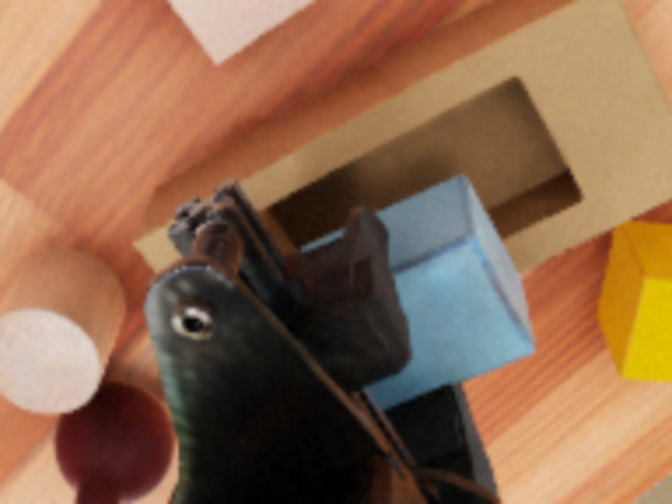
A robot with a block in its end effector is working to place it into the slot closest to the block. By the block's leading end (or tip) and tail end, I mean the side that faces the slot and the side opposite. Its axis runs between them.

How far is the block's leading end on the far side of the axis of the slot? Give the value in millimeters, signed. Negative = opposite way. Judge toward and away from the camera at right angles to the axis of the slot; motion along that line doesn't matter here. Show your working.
Leading end at (363, 284), slot at (416, 207)
Gap along the axis ≈ 4.5 mm
Pushed straight in, it lands at (363, 274)
Its miss has a component of 63.7 px further from the camera
Scale that way ≈ 4.27 px/mm
Offset = 63.7 / 4.27 = 14.9 mm
=> +14.9
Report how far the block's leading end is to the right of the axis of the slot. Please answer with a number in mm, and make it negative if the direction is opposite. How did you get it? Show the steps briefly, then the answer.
Leading end at (363, 284), slot at (416, 207)
Gap along the axis ≈ 4.5 mm
Pushed straight in, it lands at (363, 274)
Its miss has a component of 56.3 px to the left
Scale that way ≈ 4.77 px/mm
Offset = 56.3 / 4.77 = 11.8 mm
=> -11.8
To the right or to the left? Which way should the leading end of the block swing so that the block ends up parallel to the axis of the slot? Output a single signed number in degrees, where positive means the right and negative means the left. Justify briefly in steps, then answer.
Leading end at (363, 284)
10 mm back along its center line: (362, 309)
If it were straight, that would be at (363, 308)
The difference has a component of 1.3 px to the left
At about 4.97 px/mm, that's 1.3 / 4.97 = 0.3 mm
Its tail end leans asin(0.3 / 10) = 2° that way, so its leading end points to the right
=> -2
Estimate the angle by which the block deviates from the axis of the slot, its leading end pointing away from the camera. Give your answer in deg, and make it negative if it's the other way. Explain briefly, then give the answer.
Leading end at (363, 284)
10 mm back along its center line: (362, 309)
If it were straight, that would be at (363, 308)
The difference has a component of 0.5 px further from the camera
At about 4.31 px/mm, that's 0.5 / 4.31 = 0.1 mm
Its tail end leans asin(0.1 / 10) = 1° that way, so its leading end points nearer to the camera
=> -1
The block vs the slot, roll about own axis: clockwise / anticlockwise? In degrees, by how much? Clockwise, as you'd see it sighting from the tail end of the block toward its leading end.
clockwise, 2°
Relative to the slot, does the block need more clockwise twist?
No.
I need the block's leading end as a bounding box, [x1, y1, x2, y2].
[206, 169, 522, 387]
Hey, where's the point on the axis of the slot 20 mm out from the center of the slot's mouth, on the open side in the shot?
(421, 251)
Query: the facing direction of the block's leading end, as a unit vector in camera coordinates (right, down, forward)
[0.00, -0.55, 0.84]
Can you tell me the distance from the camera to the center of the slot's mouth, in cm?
21.5 cm
